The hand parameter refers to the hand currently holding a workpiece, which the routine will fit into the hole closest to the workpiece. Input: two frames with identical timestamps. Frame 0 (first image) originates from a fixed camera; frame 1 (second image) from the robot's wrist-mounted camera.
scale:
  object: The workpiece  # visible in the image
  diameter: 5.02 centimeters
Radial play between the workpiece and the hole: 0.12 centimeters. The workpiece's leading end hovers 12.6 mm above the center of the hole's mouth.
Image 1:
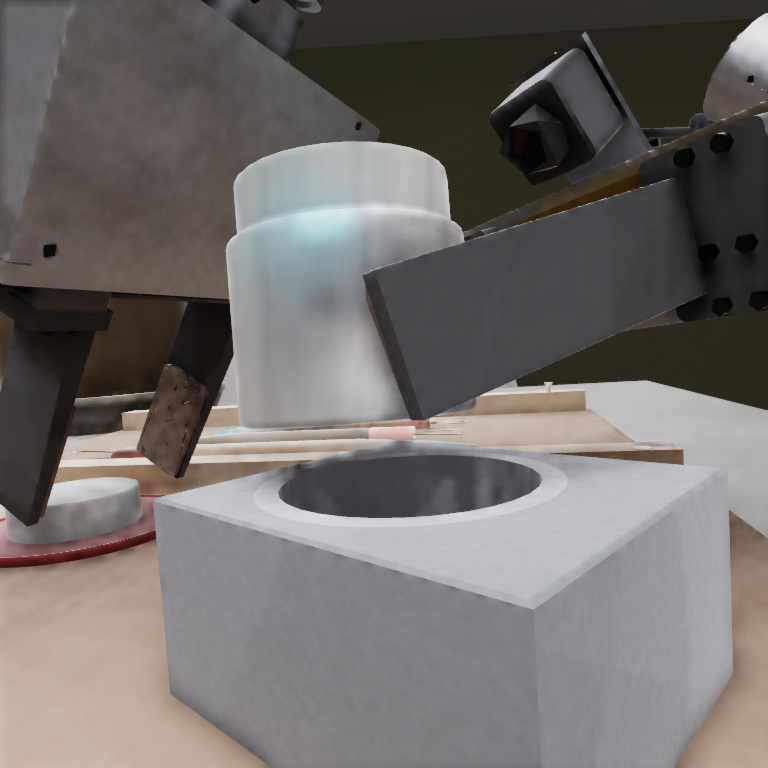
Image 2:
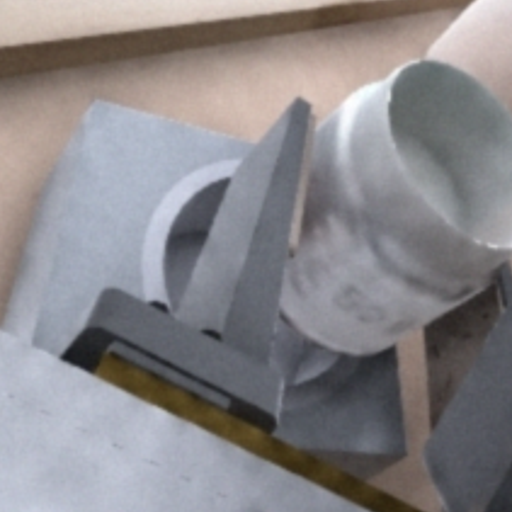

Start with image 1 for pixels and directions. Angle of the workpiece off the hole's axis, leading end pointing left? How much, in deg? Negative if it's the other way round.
-1

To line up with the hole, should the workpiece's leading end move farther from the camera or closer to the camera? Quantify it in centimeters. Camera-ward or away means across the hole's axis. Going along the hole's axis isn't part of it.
Closer, 0.7 cm

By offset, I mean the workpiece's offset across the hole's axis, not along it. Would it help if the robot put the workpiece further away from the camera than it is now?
No

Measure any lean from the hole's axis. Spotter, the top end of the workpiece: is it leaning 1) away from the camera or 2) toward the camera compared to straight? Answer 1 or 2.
1

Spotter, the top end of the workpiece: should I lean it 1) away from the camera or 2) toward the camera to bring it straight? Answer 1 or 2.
2
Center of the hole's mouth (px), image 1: (408,480)
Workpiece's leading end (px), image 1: (359,417)
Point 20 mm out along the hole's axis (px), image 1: (402,382)
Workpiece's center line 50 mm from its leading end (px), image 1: (341,186)
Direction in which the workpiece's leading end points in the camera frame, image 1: [0.08, 1.00, -0.01]
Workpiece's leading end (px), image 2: (336,249)
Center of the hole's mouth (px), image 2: (268,270)
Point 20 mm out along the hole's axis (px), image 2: (308,230)
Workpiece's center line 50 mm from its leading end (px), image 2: (468,148)
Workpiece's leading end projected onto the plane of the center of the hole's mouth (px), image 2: (310,273)
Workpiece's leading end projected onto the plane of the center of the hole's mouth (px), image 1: (363,475)
